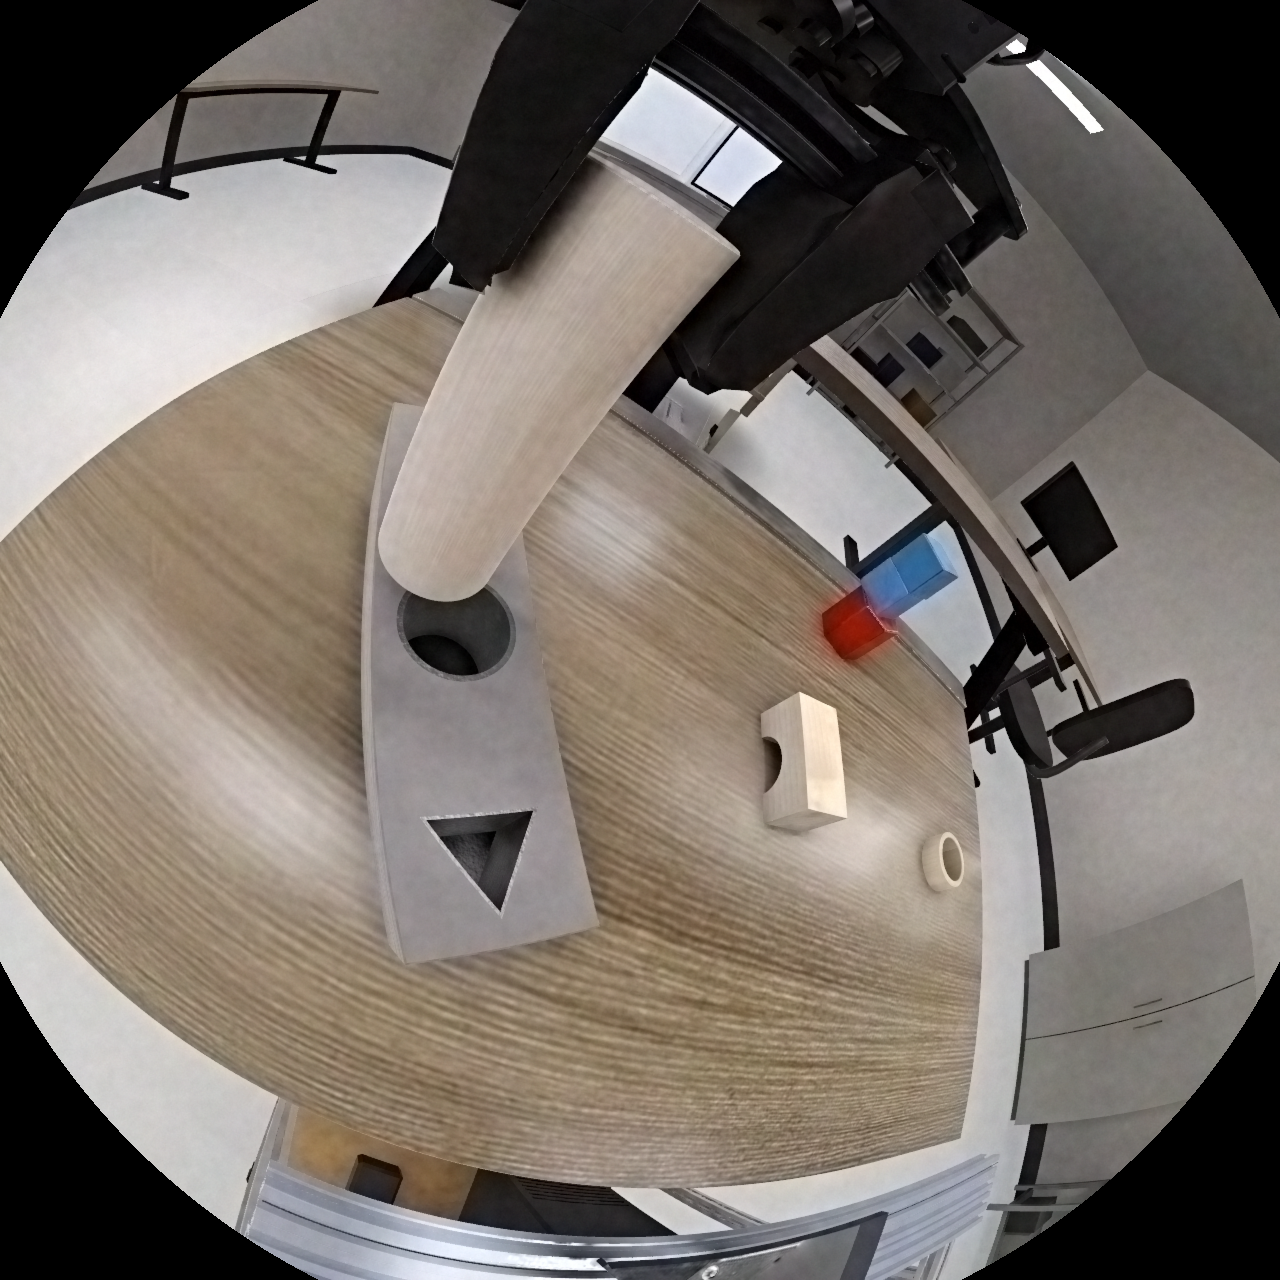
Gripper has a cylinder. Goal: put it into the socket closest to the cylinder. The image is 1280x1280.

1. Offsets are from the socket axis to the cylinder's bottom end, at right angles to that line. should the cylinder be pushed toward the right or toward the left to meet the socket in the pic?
toward the right

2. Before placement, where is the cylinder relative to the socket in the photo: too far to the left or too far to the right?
It's too far to the left.

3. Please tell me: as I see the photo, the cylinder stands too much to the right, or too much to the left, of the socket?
Too much to the left

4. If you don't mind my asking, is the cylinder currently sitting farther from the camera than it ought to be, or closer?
farther

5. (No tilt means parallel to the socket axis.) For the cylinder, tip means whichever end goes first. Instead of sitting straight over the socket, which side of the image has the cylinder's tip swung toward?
Left

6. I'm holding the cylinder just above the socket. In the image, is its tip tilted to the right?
No

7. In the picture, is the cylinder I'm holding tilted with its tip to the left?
Yes
